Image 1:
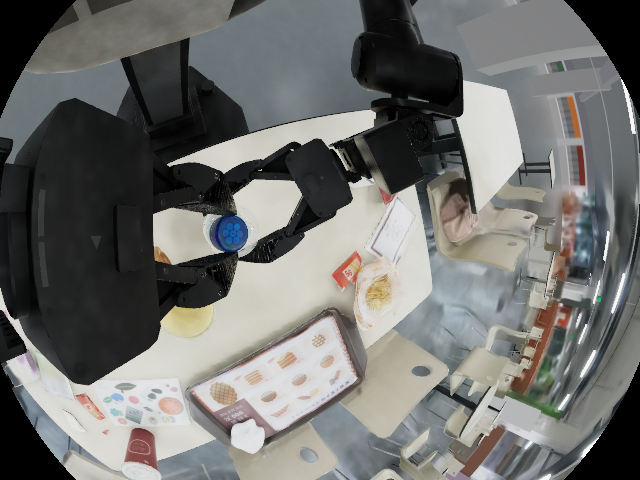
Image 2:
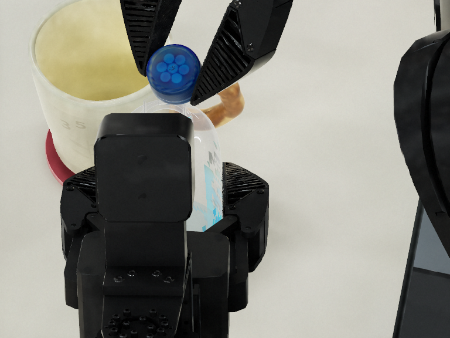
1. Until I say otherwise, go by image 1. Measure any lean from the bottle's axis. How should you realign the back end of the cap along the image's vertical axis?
Tilt it down
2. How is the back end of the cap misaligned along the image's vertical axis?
Tilted up
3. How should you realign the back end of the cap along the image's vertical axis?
Tilt it down
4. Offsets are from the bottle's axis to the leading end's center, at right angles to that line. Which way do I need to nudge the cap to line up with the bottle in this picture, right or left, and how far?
Right, 13 mm
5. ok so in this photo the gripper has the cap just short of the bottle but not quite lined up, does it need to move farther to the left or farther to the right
farther to the right
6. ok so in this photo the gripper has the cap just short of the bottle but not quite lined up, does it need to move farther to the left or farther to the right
farther to the right
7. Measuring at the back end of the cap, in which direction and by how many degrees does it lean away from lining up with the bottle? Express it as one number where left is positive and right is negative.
-16°
